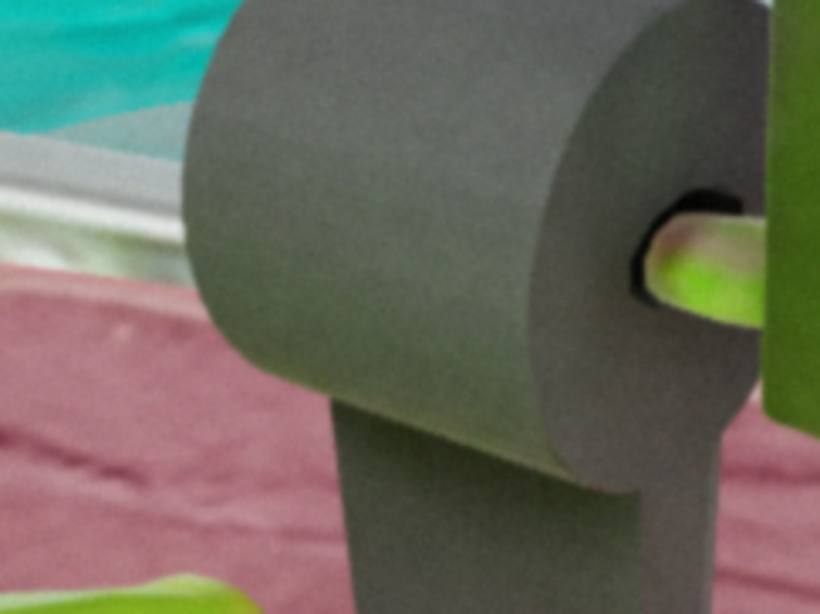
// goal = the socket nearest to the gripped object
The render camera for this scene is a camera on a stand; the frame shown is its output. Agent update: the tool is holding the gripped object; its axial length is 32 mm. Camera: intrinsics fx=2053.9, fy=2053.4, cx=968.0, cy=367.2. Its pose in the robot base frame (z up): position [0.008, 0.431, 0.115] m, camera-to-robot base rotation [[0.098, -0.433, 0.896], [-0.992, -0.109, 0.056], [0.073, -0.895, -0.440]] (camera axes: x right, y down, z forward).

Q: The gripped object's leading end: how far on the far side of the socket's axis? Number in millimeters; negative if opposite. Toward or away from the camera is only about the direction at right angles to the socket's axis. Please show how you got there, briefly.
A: Leading end at (678, 256), socket at (688, 245)
Gap along the axis ≈ 1.1 mm
Pushed straight in, it lands at (664, 252)
Its miss has a component of 21.0 px to the near side
Scale that way ≈ 7.62 px/mm
Offset = 21.0 / 7.62 = 2.8 mm
Final answer: -2.8
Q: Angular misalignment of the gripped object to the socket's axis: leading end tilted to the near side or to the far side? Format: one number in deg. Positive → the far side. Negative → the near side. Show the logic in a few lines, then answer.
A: If it were straight, the gripped object would be seen about 59° from end-on
It's seen about 56° from end-on
Its tail end leans 59 - 56 = 3° to the near side, so its leading end points to the far side
Final answer: 3
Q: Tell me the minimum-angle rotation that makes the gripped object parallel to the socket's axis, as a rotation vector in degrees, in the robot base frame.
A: [5, -2, 0]
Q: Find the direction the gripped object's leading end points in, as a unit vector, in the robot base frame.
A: [0.37, 0.92, -0.09]
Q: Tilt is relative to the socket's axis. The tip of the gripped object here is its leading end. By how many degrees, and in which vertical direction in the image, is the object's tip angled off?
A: 5° down
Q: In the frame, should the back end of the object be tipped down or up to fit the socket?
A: down
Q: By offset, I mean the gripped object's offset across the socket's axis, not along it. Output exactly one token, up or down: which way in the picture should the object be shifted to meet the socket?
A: up
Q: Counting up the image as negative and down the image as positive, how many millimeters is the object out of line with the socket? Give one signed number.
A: +0.9 mm
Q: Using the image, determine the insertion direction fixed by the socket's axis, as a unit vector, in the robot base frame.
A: [0.37, 0.93, 0.00]
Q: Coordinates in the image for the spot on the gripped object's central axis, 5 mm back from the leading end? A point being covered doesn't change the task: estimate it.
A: (740, 268)
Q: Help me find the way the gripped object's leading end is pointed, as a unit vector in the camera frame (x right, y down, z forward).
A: [-0.89, -0.18, 0.42]
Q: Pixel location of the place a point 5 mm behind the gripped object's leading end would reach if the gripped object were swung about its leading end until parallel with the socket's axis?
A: (740, 274)
